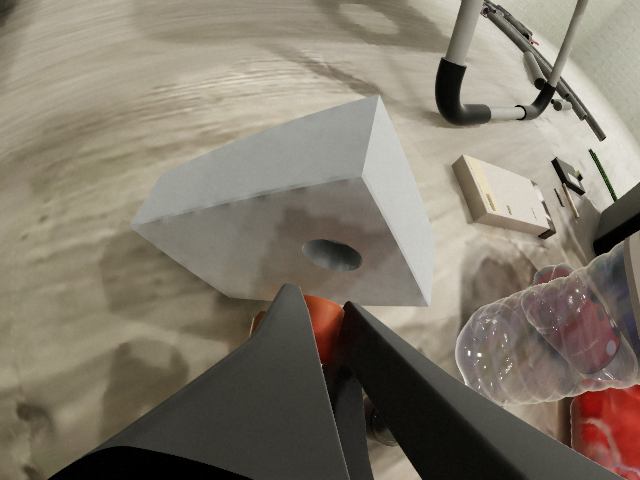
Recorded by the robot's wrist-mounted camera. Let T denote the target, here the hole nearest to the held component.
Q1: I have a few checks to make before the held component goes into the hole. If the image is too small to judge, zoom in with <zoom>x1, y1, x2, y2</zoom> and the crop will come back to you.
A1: <zoom>260, 190, 420, 350</zoom>
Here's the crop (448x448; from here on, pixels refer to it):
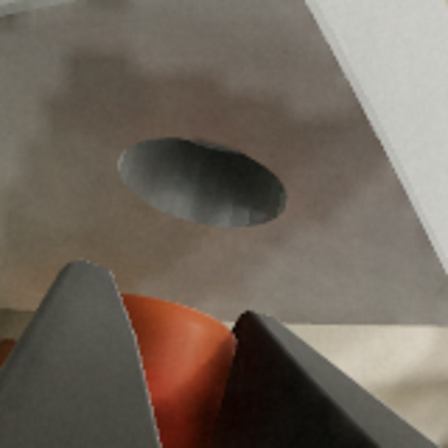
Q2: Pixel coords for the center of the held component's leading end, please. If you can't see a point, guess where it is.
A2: [165, 316]
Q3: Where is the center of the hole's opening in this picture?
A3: [201, 186]
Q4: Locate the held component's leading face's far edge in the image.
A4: [161, 331]
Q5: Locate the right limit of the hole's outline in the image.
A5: [286, 207]
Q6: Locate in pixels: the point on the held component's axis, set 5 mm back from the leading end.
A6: [149, 373]
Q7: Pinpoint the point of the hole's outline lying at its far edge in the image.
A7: [192, 221]
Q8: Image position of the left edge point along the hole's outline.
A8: [117, 164]
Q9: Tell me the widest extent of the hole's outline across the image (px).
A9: 174 px
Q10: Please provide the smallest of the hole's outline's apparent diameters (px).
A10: 81 px
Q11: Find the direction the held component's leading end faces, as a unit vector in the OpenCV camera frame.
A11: [0.25, -0.87, 0.42]
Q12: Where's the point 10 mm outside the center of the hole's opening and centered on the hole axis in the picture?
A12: [173, 293]
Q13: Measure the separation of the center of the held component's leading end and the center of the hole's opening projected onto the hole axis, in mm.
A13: 11 mm
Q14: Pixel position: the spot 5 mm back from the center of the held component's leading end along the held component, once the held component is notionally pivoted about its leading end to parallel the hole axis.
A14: [150, 372]
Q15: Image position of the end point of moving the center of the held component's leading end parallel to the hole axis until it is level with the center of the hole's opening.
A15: [196, 198]
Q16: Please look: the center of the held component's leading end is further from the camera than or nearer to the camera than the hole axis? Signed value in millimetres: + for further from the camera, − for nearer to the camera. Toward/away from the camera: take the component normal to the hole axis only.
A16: 3
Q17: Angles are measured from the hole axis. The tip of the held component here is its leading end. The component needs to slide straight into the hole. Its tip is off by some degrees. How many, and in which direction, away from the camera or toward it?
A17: 5 degrees, toward the camera.
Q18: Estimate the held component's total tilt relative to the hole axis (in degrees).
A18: 5°
